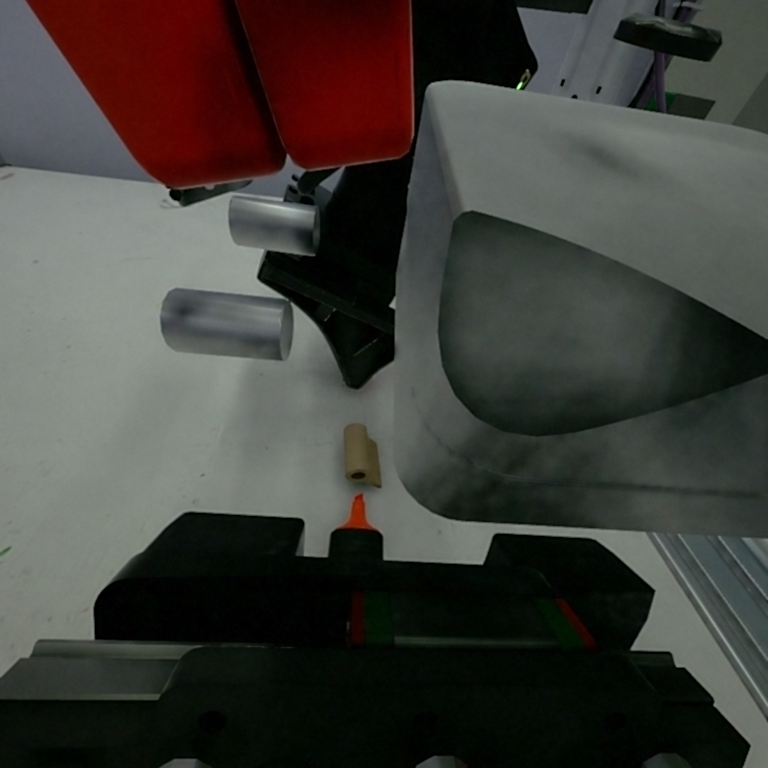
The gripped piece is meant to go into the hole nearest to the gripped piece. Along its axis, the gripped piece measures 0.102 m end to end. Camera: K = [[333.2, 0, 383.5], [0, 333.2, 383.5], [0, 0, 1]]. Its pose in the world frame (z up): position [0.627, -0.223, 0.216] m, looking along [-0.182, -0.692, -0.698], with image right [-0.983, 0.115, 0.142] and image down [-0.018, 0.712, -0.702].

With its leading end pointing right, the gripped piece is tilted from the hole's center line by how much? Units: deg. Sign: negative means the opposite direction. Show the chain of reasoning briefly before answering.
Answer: Leading end at (359, 494)
30 mm back along its center line: (356, 541)
If it were straight, that would be at (363, 548)
The difference has a component of 5.7 px left
At about 1.95 px/mm, that's 5.7 / 1.95 = 2.9 mm
Its tail end leans asin(2.9 / 30) = 6° that way, so its leading end points right
Answer: 6
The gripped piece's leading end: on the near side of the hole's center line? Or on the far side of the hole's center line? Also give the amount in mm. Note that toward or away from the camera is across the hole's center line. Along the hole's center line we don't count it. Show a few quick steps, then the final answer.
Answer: Leading end at (359, 494), hole at (358, 475)
Gap along the axis ≈ 12.8 mm
Pushed straight in, it lands at (358, 474)
Its miss has a component of 1.4 px to the near side
Scale that way ≈ 0.82 px/mm
Offset = 1.4 / 0.82 = 1.7 mm
Answer: Near side, 1.7 mm
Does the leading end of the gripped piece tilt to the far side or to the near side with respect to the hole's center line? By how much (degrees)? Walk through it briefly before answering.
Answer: Leading end at (359, 494)
30 mm back along its center line: (356, 541)
If it were straight, that would be at (363, 548)
The difference has a component of 4.8 px to the near side
At about 0.69 px/mm, that's 4.8 / 0.69 = 7.0 mm
Its tail end leans asin(7.0 / 30) = 13° that way, so its leading end points to the far side
Answer: Far side, 13 degrees
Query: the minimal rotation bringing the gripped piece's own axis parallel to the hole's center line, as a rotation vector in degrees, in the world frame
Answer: [-13, 0, 7]
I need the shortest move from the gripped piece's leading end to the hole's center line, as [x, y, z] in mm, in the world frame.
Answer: [-0.3, 0.0, -1.7]
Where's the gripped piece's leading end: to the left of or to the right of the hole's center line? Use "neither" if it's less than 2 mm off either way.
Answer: neither
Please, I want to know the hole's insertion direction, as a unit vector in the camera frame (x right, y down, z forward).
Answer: [-0.12, -0.71, 0.69]
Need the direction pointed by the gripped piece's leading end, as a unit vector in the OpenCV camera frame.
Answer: [-0.02, -0.53, 0.85]
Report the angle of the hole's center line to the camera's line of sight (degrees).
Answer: 61 degrees
